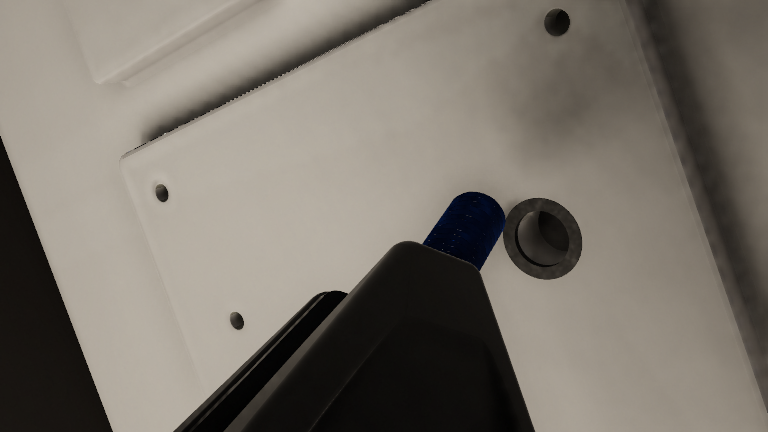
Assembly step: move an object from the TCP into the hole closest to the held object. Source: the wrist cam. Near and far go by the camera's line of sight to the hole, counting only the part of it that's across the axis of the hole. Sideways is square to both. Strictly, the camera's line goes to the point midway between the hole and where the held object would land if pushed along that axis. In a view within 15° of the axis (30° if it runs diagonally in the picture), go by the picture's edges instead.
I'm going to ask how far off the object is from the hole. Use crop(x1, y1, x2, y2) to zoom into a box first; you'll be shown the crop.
crop(350, 60, 600, 310)
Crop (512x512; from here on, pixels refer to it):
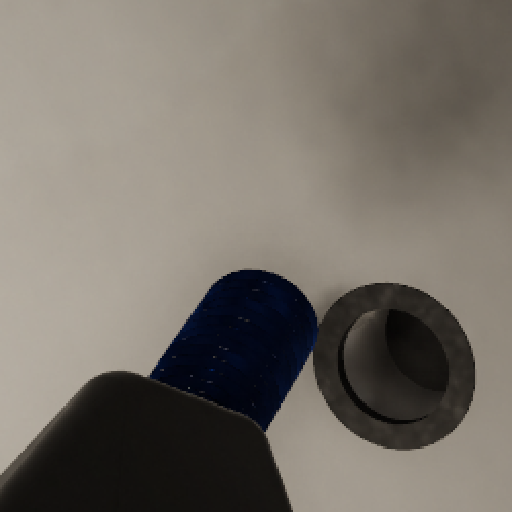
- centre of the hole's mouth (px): [392, 367]
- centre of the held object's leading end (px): [260, 319]
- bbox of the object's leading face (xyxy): [204, 266, 318, 371]
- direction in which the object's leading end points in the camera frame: [0.39, -0.48, 0.79]
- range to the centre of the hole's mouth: 13.0 cm
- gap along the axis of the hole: 12.9 mm
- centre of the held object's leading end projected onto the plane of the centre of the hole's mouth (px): [339, 279]
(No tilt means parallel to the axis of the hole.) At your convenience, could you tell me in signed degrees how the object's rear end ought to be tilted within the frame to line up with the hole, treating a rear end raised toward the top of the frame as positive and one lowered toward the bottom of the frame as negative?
+17°
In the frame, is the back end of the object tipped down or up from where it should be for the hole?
down
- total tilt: 17°
